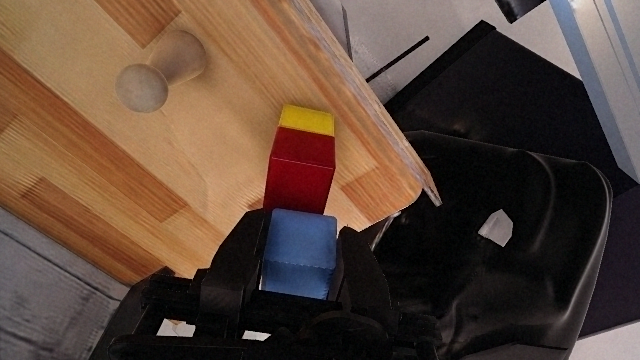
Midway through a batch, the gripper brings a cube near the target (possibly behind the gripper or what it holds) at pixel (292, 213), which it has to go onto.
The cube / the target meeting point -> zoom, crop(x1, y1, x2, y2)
crop(190, 120, 410, 340)
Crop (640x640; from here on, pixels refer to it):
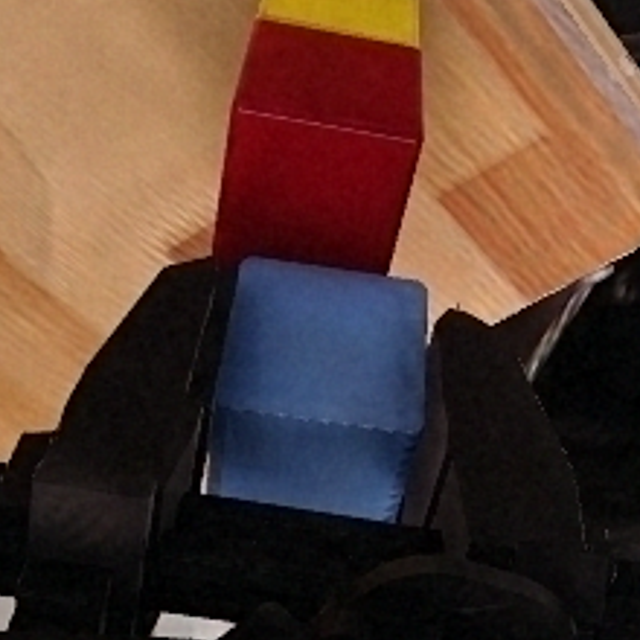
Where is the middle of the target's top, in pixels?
(298, 272)
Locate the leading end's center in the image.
(325, 325)
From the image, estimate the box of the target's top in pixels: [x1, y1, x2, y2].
[192, 101, 426, 410]
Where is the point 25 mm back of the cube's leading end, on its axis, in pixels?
(309, 454)
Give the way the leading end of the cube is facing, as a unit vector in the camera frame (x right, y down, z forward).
[0.05, -0.67, 0.74]
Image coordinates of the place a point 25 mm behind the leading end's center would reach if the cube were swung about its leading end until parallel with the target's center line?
(314, 440)
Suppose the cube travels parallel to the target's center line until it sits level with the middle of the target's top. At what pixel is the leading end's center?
(326, 309)
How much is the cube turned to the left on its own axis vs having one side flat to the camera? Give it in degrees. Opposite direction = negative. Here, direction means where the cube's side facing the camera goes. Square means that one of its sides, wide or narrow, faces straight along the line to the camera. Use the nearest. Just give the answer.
-2
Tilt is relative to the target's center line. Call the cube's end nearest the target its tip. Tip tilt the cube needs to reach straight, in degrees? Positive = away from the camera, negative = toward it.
+8°
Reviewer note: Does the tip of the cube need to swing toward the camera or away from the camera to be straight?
The tip needs to swing 8° away from the camera.
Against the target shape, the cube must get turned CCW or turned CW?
CW
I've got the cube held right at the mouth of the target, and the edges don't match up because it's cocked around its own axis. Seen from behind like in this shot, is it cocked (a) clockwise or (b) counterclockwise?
b
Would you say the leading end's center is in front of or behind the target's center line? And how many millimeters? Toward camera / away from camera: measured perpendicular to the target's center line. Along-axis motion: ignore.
Behind, 7.6 mm
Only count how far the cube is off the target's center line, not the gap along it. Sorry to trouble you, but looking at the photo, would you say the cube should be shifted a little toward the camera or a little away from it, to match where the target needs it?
toward
